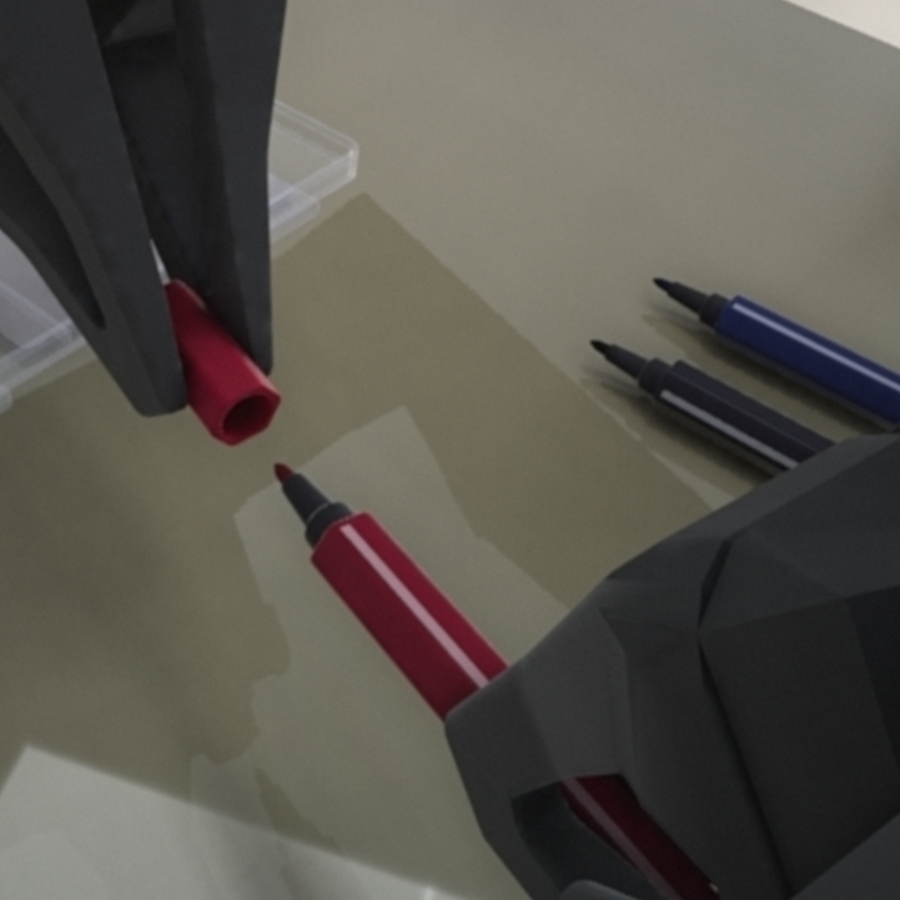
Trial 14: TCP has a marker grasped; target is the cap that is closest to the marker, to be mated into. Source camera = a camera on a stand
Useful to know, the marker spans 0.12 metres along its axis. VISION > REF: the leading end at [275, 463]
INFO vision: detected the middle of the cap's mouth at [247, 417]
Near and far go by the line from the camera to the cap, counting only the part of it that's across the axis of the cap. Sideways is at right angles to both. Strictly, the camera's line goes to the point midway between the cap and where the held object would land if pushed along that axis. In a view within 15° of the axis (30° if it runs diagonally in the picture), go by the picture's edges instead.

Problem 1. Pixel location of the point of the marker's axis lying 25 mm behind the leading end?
[377, 581]
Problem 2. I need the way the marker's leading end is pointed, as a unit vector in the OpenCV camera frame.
[-0.55, -0.49, 0.67]
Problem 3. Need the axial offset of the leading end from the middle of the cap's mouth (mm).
8
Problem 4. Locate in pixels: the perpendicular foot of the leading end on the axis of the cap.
[274, 452]
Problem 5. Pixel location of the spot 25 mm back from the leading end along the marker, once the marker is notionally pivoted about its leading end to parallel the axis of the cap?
[376, 594]
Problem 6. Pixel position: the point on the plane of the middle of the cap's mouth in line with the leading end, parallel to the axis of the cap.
[248, 428]
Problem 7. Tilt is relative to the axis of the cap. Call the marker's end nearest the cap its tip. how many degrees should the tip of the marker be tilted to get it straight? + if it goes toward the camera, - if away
+6°
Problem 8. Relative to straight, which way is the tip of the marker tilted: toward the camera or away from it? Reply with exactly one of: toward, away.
away
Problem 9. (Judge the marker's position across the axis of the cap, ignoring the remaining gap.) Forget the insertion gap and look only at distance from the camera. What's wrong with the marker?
Too far from the camera.
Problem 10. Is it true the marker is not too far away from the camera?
No
